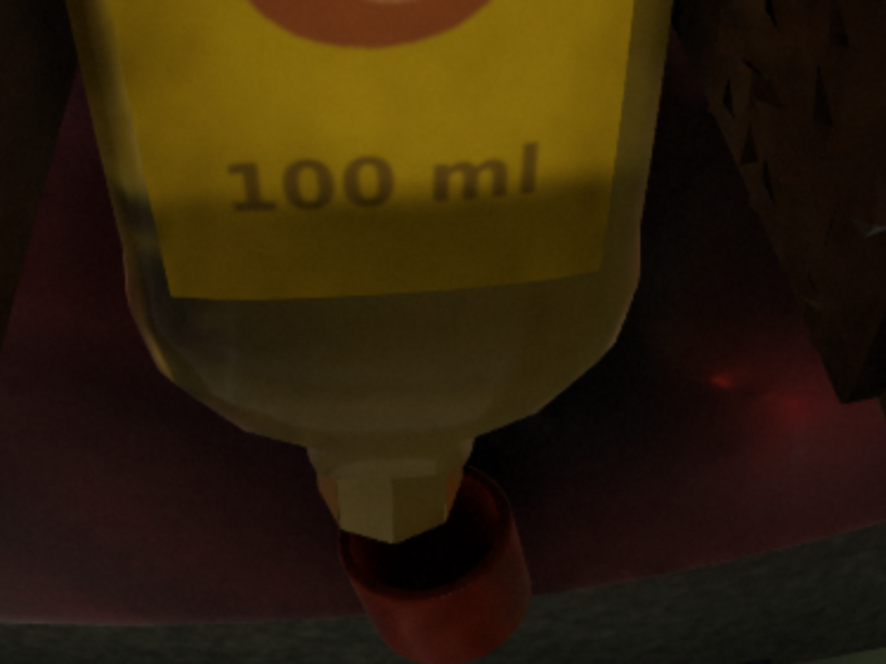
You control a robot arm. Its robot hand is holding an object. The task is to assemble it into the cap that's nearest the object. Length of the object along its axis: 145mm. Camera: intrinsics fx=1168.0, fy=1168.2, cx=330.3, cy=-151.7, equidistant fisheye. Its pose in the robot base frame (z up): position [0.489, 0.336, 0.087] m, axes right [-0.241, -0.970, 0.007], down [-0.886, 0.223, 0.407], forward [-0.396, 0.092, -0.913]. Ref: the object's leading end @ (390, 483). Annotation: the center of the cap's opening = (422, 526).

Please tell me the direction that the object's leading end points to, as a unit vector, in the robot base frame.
[-0.98, 0.19, -0.06]
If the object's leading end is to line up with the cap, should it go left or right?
Right
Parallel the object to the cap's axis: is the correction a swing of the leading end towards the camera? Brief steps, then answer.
If it were straight, the object would be seen about 36° from end-on
It's seen about 31° from end-on
Its rear end leans 36 - 31 = 5° towards the camera, so its leading end points away from the camera
Answer: Yes
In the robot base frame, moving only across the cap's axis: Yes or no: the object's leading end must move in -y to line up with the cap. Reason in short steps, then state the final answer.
Move right ≈ 1.6 mm, along [0.00, -0.97, -0.24]
Move away from the camera ≈ -2.1 mm, along [0.00, 0.24, -0.97]
y: 1.6 × -0.97 + -2.1 × 0.24 = -2.1 mm
Answer: Yes
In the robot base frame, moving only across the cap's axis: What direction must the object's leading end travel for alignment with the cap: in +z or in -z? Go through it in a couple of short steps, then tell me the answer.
Move right ≈ 1.6 mm, along [0.00, -0.97, -0.24]
Move away from the camera ≈ -2.1 mm, along [0.00, 0.24, -0.97]
z: 1.6 × -0.24 + -2.1 × -0.97 = 1.7 mm
Answer: +z
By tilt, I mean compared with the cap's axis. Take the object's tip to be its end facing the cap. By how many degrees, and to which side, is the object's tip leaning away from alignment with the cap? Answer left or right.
10 degrees, left
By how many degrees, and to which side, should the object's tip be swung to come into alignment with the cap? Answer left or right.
10 degrees, right
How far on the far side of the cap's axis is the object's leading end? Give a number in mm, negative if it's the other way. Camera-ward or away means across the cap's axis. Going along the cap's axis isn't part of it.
2.1
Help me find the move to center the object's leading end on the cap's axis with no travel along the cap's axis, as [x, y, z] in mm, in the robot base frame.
[0.0, -2.1, 1.7]
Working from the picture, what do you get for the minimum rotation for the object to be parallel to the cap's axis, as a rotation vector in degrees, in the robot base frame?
[0, 4, 11]
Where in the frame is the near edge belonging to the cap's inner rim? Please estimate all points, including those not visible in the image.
(446, 585)
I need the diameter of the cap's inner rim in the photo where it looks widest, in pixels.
151 px
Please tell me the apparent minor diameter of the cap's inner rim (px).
119 px
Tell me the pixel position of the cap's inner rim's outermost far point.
(400, 472)
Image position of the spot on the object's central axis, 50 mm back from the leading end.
(377, 166)
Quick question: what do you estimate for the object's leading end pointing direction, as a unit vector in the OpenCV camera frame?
[0.05, 0.88, 0.46]
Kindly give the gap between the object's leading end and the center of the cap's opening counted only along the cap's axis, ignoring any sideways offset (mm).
7.6 mm
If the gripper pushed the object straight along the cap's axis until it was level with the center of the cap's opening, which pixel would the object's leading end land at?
(403, 518)
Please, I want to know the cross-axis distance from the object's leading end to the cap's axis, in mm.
2.7 mm
